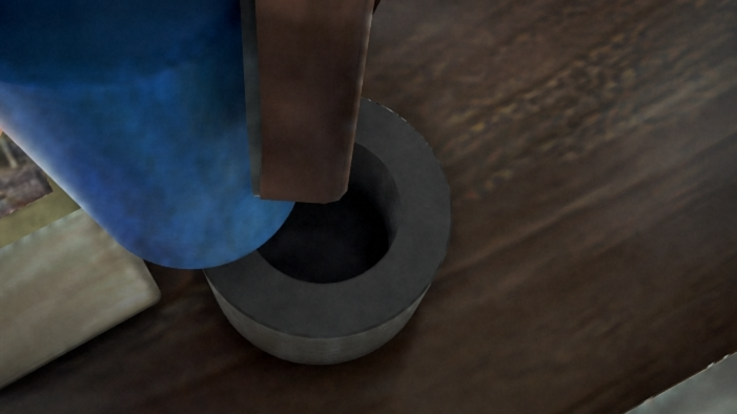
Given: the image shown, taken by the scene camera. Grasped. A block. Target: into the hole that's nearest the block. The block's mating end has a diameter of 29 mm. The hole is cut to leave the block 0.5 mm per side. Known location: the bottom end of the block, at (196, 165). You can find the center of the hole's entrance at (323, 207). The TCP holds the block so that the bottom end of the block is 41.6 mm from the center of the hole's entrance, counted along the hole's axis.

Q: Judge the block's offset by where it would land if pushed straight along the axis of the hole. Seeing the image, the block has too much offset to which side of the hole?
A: The left
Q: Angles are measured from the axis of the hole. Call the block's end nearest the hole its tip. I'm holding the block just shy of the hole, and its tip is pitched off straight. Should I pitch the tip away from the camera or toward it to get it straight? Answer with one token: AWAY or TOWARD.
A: TOWARD
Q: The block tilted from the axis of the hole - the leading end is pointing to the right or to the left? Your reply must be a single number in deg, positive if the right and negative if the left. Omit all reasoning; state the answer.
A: 1
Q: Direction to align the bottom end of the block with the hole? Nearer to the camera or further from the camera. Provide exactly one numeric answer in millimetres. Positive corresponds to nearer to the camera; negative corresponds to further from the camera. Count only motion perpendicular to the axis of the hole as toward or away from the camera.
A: -6.6
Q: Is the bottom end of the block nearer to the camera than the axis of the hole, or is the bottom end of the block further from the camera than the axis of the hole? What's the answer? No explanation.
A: nearer
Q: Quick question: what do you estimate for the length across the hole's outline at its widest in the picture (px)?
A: 157 px
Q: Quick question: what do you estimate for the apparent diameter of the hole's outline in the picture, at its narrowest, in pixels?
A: 147 px
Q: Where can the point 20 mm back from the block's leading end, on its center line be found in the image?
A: (172, 109)
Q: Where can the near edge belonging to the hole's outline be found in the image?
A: (333, 282)
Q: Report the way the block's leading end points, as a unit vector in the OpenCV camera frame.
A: [-0.11, 0.24, 0.96]
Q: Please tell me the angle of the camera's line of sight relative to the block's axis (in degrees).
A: 20 deg
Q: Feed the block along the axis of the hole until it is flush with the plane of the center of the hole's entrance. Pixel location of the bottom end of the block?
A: (225, 252)
